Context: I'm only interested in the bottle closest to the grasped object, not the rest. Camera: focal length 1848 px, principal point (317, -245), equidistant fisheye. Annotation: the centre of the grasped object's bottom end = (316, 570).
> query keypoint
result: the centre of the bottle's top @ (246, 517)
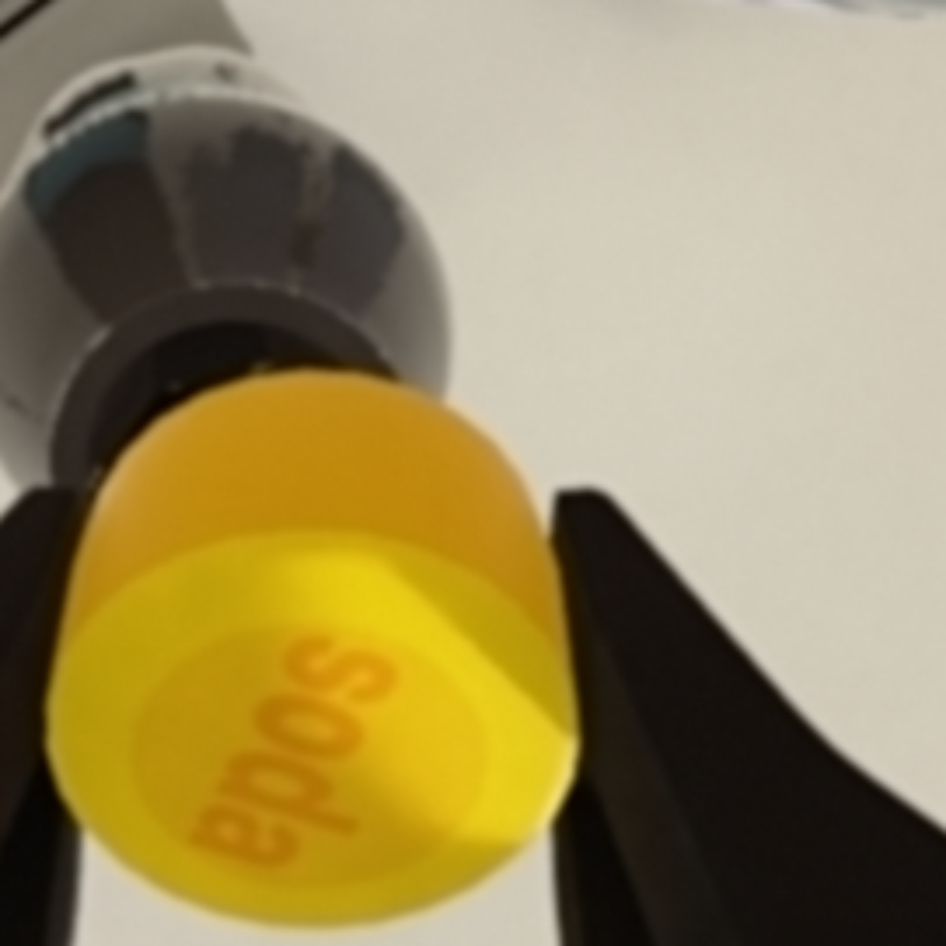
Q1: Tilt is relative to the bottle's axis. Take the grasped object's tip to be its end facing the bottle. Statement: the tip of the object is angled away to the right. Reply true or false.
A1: true
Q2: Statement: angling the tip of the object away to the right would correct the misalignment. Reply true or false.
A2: false
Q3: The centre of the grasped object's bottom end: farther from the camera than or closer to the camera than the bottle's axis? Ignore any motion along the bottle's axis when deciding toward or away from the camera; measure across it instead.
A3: closer
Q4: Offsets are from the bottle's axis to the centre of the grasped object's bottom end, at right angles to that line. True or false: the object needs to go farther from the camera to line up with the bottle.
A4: True
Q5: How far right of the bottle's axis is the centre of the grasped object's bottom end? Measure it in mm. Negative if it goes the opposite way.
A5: 3.5
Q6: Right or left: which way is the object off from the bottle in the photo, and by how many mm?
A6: Right, 3.5 mm
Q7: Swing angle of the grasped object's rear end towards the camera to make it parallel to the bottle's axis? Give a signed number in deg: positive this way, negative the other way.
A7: 11.5
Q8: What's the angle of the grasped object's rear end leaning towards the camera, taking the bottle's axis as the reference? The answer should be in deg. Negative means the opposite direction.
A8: -11.5
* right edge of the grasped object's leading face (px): (544, 528)
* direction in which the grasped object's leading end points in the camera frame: [0.01, -0.13, 0.99]
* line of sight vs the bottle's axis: 18.2°
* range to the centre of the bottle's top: 13.9 cm
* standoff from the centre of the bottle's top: 24.2 mm
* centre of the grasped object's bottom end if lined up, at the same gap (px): (273, 635)
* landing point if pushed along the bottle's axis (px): (282, 462)
